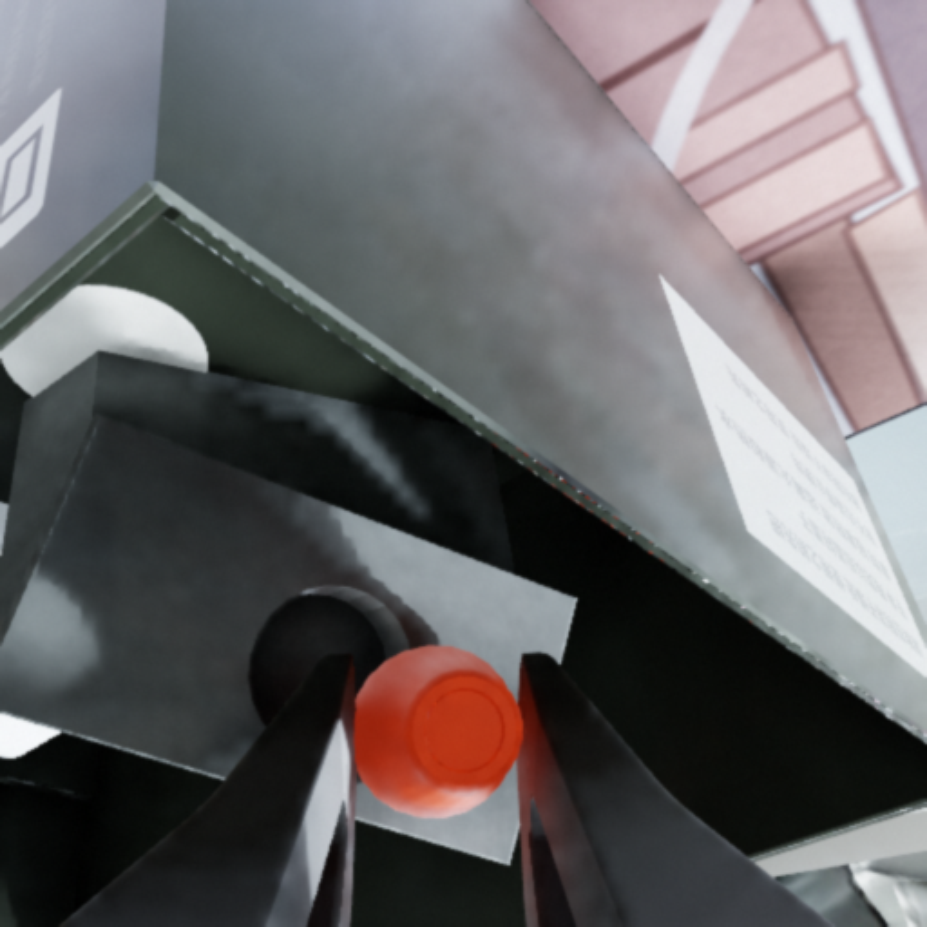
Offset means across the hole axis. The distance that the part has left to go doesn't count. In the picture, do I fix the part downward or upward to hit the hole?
Fix it upward in the picture.
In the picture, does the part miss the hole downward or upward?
It misses downward in the picture.
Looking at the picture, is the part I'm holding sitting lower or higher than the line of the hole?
lower
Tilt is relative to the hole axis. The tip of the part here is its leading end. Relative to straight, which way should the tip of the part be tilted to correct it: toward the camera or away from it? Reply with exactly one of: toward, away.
toward
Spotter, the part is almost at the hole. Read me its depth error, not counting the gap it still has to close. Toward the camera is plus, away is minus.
-10.5 mm
